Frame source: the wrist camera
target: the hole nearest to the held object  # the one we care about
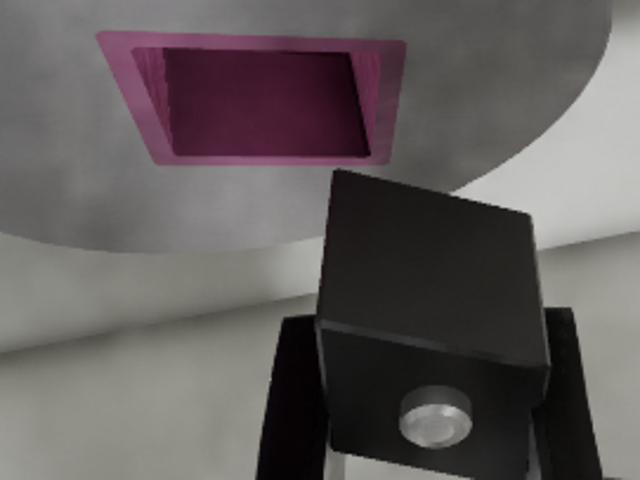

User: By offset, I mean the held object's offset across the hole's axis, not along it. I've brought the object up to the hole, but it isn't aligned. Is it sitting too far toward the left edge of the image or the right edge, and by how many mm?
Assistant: The right edge, 17 mm
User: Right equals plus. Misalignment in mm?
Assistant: 17 mm
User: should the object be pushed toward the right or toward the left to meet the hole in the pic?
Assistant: toward the left
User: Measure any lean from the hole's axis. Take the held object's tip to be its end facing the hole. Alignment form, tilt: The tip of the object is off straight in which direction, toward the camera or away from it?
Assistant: The tip is off straight by 23.8° away from the camera.
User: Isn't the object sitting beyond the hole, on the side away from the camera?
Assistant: Yes
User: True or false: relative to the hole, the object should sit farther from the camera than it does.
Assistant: False
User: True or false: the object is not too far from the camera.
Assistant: False
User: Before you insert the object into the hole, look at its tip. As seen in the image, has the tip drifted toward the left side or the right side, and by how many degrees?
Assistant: The right side, 10.8 degrees
